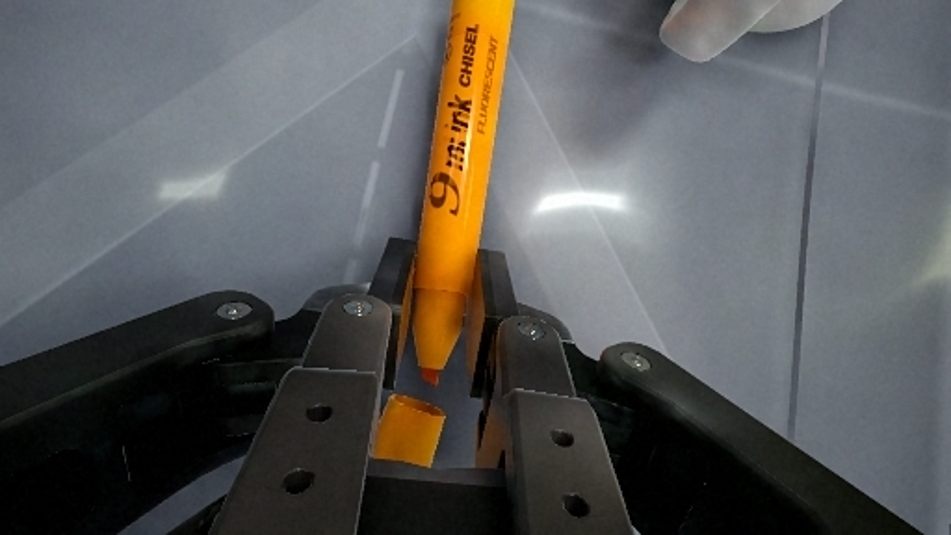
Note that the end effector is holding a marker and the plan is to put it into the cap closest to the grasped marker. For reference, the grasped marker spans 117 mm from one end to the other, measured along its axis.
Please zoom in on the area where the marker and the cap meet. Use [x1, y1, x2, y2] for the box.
[320, 240, 520, 440]
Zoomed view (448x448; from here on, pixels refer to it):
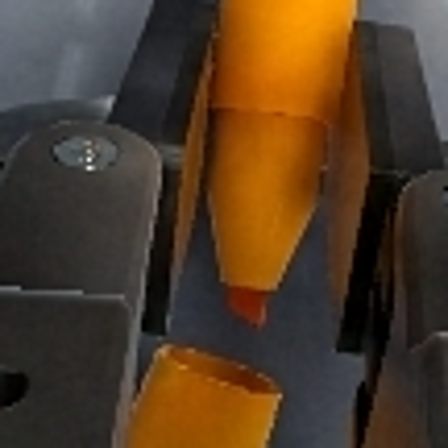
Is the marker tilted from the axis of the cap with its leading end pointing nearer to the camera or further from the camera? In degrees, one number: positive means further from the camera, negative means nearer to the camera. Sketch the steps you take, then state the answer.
If it were straight, the marker would be seen about 82° from end-on
It's seen about 80° from end-on
Its rear end leans 82 - 80 = 2° nearer to the camera, so its leading end points further from the camera
Final answer: 2
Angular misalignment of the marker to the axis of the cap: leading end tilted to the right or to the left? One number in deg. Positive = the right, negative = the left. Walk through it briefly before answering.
Leading end at [247, 326]
30 mm back along its center line: [281, 85]
If it were straight, that would be at [328, 97]
The difference has a component of 47.5 px to the left
At about 7.86 px/mm, that's 47.5 / 7.86 = 6.0 mm
Its rear end leans asin(6.0 / 30) = 12° that way, so its leading end points to the right
Final answer: 12
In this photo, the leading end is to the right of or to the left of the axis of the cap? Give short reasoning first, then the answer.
Leading end at [247, 326], cap at [220, 369]
Gap along the axis ≈ 5.8 mm
Pushed straight in, it lands at [231, 372]
Its miss has a component of 11.7 px to the right
Scale that way ≈ 8.18 px/mm
Offset = 11.7 / 8.18 = 1.4 mm
Final answer: Right
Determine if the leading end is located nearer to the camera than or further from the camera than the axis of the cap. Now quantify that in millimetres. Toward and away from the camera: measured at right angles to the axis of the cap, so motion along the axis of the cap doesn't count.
Can't tell exactly from this view: somewhere between 1.0 mm nearer and 11.0 mm further. A closer look or another angle would help.
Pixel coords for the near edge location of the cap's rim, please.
[216, 379]
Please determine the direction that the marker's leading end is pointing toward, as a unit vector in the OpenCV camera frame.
[-0.13, 0.99, -0.10]
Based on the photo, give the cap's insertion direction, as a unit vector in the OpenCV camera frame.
[-0.33, 0.93, -0.14]
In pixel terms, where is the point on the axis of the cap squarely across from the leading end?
[236, 323]
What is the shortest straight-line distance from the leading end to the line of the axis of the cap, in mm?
1.6 mm
